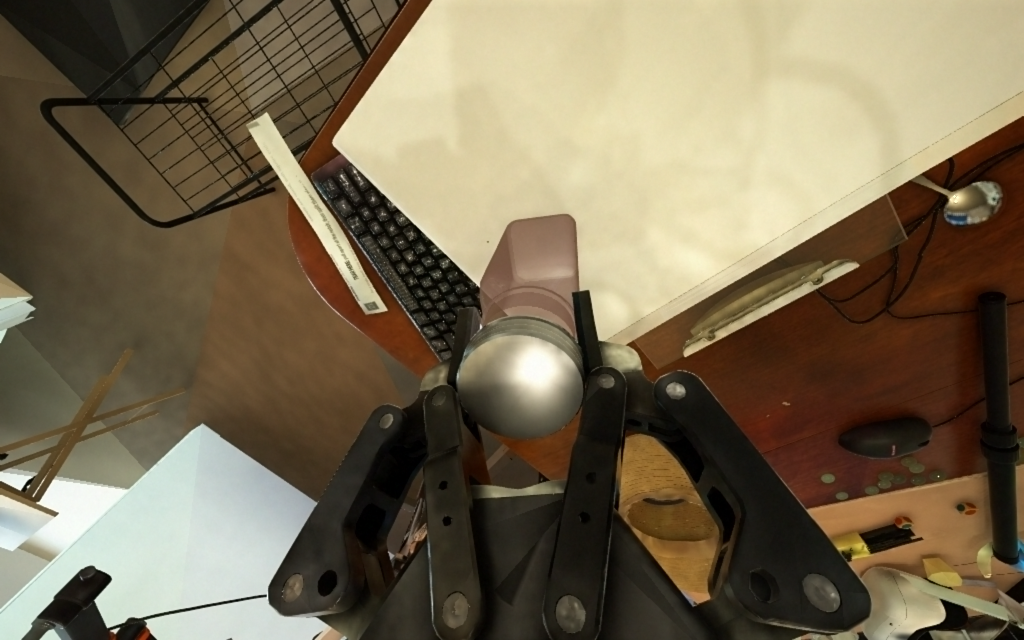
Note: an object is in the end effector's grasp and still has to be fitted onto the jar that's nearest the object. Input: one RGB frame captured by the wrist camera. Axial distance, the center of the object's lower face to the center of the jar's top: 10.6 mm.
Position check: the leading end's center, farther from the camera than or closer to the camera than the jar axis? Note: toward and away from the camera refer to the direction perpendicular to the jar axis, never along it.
Farther
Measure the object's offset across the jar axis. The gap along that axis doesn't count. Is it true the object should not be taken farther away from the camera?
Yes
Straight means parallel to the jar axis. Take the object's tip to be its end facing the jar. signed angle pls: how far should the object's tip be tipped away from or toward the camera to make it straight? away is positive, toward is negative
-7°
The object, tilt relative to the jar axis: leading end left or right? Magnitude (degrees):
Right, 1°
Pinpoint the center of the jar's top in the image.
(525, 349)
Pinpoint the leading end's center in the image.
(523, 371)
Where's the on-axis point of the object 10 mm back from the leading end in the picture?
(521, 388)
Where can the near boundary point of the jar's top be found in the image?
(529, 306)
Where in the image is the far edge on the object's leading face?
(518, 419)
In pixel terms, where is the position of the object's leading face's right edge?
(586, 378)
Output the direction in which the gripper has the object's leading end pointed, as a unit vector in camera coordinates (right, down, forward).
[0.10, -0.43, 0.90]
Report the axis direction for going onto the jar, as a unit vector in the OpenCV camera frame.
[0.09, -0.53, 0.84]
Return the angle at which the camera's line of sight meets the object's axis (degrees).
34°
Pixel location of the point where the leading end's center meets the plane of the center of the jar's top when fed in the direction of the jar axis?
(525, 352)
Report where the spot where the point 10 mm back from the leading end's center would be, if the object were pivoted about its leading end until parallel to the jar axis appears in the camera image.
(521, 390)
